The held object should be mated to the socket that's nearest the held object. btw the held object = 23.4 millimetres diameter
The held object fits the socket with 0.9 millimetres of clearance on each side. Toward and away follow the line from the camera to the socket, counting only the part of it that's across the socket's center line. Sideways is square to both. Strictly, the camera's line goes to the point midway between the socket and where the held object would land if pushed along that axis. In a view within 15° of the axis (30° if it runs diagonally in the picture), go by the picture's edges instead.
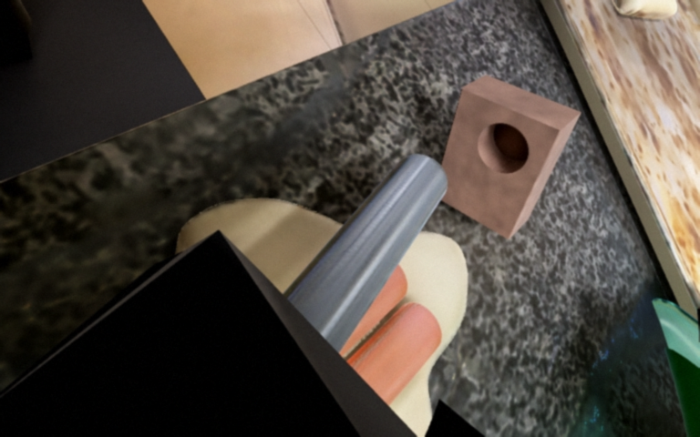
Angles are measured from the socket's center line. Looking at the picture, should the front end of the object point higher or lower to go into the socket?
lower
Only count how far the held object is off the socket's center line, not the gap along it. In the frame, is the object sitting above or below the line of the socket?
Above
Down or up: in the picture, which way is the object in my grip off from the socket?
up
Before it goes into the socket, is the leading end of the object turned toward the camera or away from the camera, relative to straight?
away
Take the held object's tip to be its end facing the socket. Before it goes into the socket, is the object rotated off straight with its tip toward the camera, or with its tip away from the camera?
It's rotated with its tip away from the camera.
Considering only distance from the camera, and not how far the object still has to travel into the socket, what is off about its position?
It is too far from the camera
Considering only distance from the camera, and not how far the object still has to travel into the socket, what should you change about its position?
Move it closer to the camera
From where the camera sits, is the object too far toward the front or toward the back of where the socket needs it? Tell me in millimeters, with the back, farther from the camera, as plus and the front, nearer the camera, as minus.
+6.8 mm
